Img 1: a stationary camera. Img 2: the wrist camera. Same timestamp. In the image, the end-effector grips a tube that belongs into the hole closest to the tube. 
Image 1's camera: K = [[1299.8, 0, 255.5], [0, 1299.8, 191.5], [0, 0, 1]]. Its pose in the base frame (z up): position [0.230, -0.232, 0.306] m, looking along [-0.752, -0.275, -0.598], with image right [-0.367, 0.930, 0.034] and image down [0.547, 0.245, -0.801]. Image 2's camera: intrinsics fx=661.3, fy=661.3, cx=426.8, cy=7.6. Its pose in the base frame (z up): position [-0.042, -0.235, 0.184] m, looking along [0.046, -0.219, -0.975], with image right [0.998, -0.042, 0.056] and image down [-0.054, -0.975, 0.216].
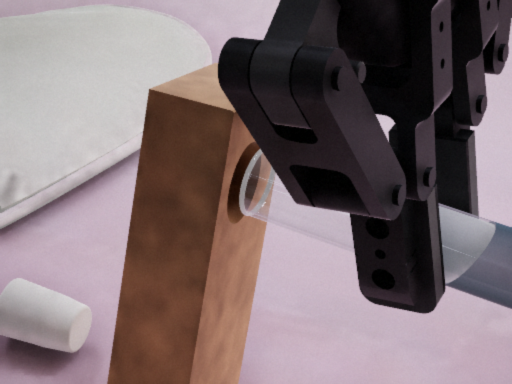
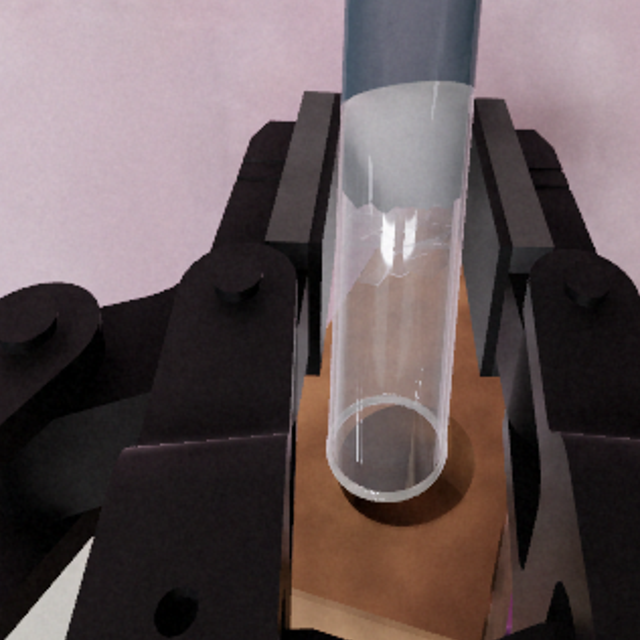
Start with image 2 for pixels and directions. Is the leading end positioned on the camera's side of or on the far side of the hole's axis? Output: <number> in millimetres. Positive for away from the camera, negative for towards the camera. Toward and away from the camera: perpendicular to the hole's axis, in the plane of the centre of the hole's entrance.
1
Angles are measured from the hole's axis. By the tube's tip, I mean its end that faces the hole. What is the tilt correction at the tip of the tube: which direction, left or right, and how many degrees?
Right, 5°
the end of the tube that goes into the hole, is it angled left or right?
left
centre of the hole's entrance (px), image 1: (244, 183)
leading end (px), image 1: (255, 180)
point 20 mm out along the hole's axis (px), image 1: (310, 201)
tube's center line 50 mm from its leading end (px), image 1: (420, 236)
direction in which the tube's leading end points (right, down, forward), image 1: [-0.89, -0.31, 0.35]
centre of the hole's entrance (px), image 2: (406, 459)
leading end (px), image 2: (386, 448)
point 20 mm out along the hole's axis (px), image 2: (403, 359)
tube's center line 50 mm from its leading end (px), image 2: (402, 181)
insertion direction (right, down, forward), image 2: [0.02, 0.98, 0.22]
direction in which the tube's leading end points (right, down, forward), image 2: [-0.06, 0.98, 0.20]
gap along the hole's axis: 2 mm
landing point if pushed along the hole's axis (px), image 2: (387, 457)
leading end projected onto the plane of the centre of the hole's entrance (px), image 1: (249, 178)
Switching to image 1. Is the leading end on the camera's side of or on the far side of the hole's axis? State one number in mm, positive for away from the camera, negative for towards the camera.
3
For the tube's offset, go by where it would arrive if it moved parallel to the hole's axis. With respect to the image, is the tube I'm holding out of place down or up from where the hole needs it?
up
